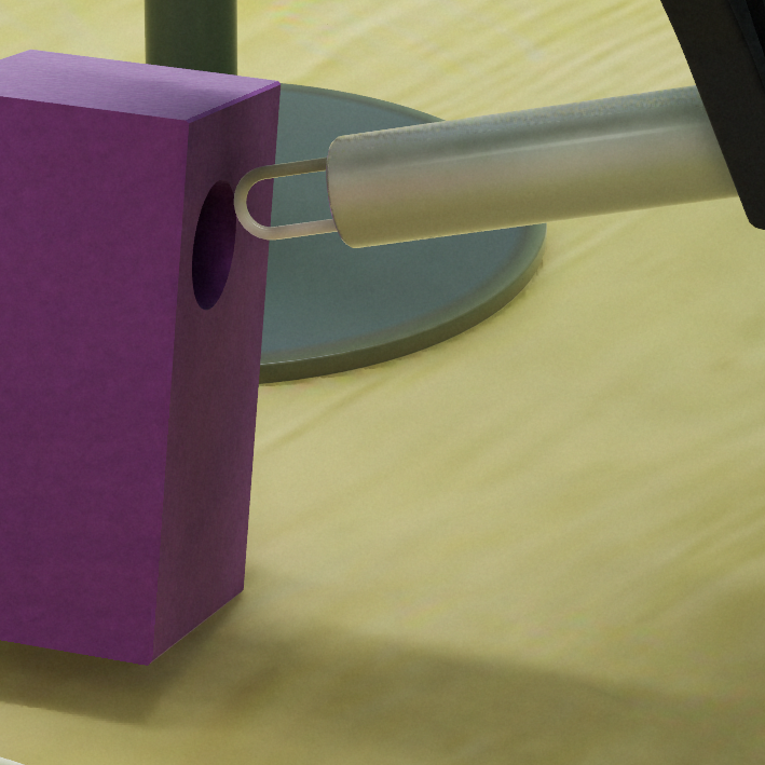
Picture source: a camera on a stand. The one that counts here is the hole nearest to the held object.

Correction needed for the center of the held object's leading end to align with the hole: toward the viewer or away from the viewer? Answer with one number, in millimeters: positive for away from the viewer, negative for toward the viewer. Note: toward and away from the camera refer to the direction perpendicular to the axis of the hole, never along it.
-3
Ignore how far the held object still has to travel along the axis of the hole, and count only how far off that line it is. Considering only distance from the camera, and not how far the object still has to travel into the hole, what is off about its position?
It is too far from the camera
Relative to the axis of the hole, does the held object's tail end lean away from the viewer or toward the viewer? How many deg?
3 degrees toward
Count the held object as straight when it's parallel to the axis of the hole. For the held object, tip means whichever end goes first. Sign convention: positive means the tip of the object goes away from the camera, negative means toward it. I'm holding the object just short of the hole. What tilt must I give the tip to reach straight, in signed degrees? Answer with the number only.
-3
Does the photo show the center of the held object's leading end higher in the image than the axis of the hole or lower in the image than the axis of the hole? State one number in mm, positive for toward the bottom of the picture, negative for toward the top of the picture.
-6
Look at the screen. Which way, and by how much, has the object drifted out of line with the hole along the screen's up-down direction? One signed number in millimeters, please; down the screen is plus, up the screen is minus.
-6 mm
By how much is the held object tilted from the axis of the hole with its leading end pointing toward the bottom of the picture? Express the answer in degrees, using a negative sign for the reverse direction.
+15
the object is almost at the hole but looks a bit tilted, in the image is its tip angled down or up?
its tip is angled down.
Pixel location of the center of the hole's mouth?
(214, 245)
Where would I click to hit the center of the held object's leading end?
(234, 207)
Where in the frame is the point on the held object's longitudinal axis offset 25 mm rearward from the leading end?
(383, 186)
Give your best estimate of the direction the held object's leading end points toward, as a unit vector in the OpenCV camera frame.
[-0.94, 0.12, 0.32]
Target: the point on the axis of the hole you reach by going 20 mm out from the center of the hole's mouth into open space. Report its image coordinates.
(334, 261)
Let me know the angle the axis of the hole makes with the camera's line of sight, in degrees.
72
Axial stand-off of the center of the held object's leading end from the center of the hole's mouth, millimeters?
2 mm
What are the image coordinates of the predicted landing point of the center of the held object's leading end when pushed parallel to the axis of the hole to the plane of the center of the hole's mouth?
(224, 206)
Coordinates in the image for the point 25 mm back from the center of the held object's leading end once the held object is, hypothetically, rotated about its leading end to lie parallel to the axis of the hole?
(384, 228)
